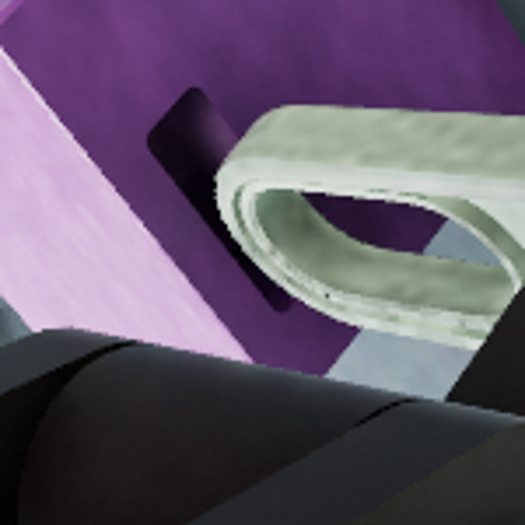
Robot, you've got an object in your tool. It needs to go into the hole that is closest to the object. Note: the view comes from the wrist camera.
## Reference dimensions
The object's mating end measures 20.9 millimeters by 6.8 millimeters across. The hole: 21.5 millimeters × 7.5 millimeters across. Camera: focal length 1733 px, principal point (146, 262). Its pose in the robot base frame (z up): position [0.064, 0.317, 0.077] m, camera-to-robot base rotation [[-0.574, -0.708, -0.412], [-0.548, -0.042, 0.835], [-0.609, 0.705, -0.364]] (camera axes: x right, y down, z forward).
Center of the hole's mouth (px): (238, 202)
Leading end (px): (249, 208)
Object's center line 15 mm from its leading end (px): (380, 225)
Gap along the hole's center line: 0.001 m
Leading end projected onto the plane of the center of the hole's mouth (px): (239, 207)

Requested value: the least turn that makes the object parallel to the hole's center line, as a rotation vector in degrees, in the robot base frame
[-2, 0, 8]

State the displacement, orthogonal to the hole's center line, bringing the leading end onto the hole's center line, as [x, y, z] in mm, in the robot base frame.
[0.4, 0.0, -0.3]

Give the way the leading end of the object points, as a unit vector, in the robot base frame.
[0.15, 0.99, 0.04]

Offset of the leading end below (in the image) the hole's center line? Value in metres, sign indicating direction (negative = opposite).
0.000

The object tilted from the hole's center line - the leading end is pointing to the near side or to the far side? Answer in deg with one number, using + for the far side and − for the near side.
-8

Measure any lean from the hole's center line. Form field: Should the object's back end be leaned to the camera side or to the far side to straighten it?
The back end should be leaned 8° to the camera side.

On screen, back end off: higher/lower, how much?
Lower, 4°

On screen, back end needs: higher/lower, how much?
Higher, 4°
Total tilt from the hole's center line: 9°
